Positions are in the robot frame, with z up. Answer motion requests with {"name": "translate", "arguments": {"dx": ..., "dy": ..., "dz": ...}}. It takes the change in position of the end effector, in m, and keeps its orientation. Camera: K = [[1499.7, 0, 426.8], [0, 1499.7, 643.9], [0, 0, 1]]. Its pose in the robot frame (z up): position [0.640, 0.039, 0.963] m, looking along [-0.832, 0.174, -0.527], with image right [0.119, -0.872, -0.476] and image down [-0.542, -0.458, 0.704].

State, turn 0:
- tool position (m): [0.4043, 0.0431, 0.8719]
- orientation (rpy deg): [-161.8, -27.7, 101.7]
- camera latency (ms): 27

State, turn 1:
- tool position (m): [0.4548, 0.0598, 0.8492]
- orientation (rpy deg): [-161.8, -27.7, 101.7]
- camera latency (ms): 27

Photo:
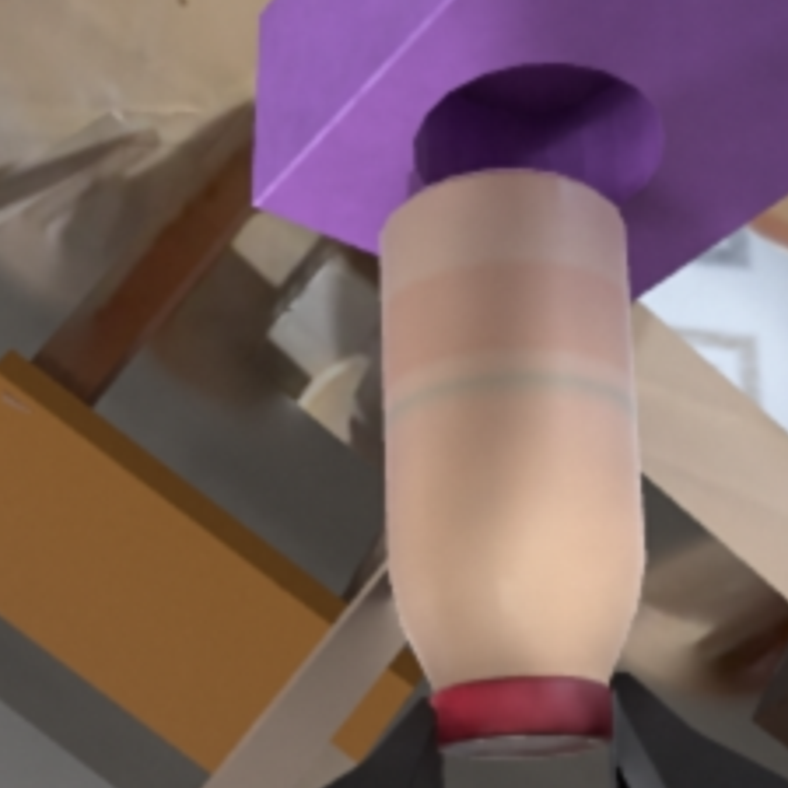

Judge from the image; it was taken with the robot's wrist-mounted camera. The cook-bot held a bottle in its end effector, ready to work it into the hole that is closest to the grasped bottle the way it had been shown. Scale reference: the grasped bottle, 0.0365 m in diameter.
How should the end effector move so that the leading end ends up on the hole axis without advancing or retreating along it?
{"name": "translate", "arguments": {"dx": 0.0063, "dy": -0.0049, "dz": -0.0012}}
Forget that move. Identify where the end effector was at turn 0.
[0.4043, 0.0431, 0.8719]
